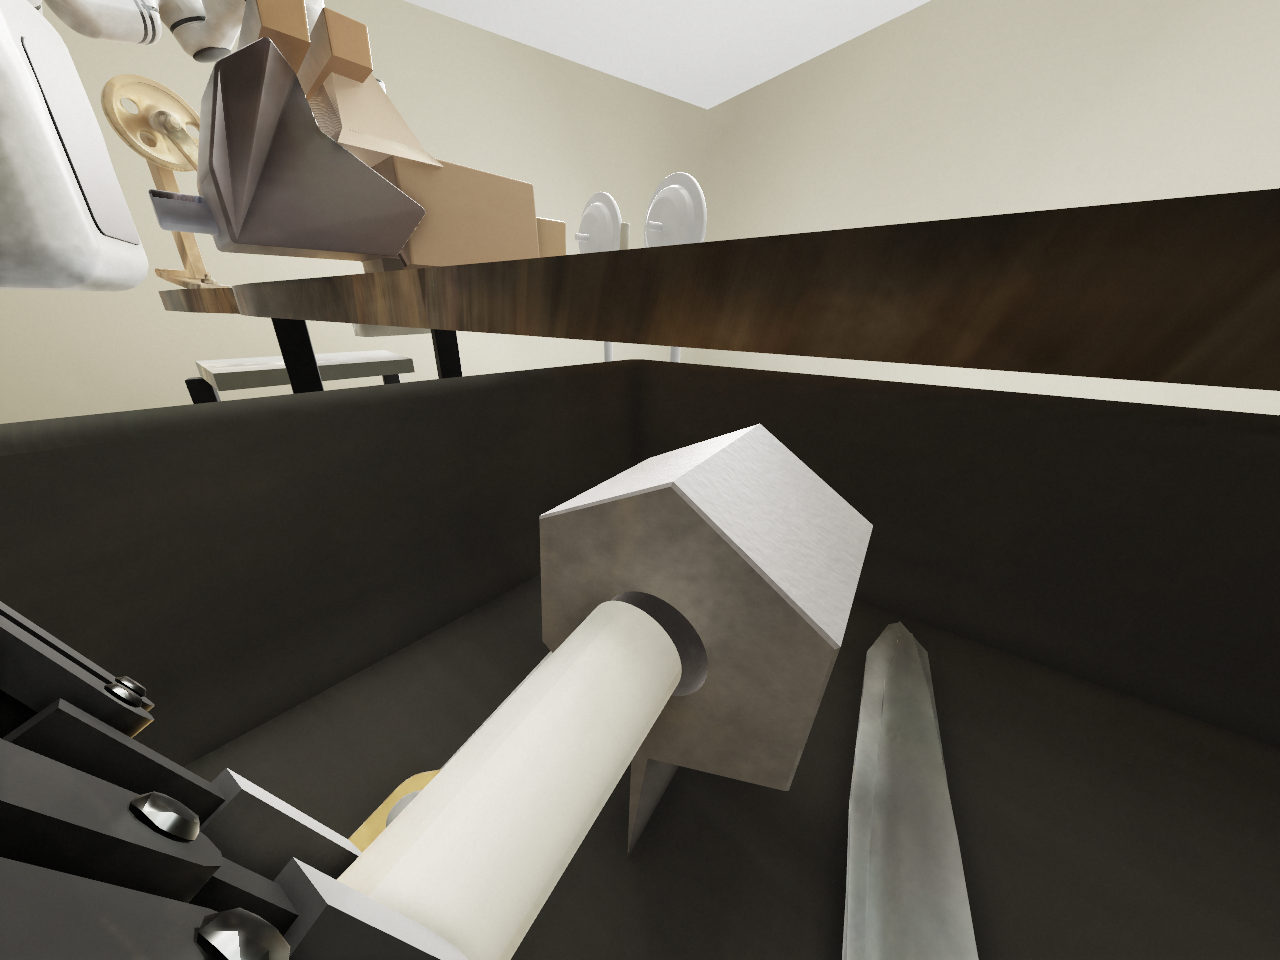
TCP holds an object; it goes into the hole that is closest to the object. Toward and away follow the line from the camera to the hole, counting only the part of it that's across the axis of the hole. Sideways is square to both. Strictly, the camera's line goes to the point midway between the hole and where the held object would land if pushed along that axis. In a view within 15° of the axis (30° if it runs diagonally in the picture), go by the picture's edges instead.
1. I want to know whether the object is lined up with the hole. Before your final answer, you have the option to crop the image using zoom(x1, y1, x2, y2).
zoom(360, 360, 960, 960)
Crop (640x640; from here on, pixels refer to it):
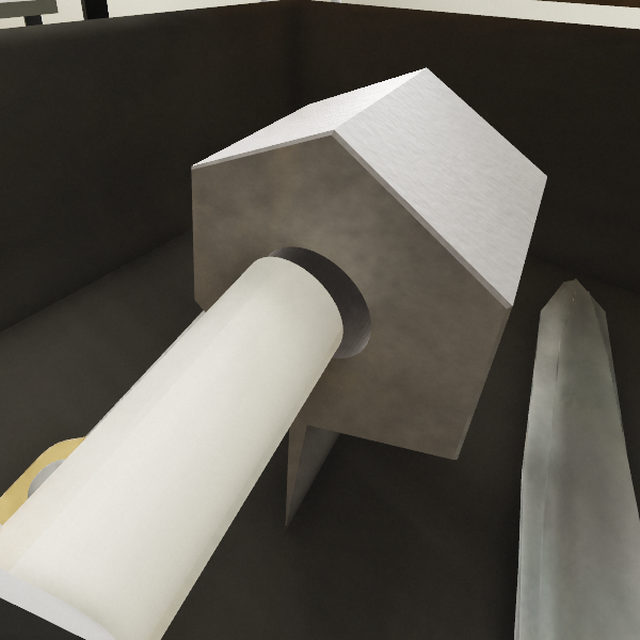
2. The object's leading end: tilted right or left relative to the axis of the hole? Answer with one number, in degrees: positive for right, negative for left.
-3
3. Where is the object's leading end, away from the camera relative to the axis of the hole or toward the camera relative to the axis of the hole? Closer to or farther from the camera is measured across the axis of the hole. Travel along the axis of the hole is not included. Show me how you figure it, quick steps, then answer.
Leading end at (293, 304), hole at (311, 303)
Gap along the axis ≈ 4.0 mm
Pushed straight in, it lands at (306, 289)
Its miss has a component of 5.7 px toward the camera
Scale that way ≈ 3.99 px/mm
Offset = 5.7 / 3.99 = 1.4 mm
=> Toward
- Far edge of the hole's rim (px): (285, 332)
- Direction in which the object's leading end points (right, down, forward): [0.52, -0.38, 0.77]
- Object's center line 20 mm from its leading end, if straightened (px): (204, 405)
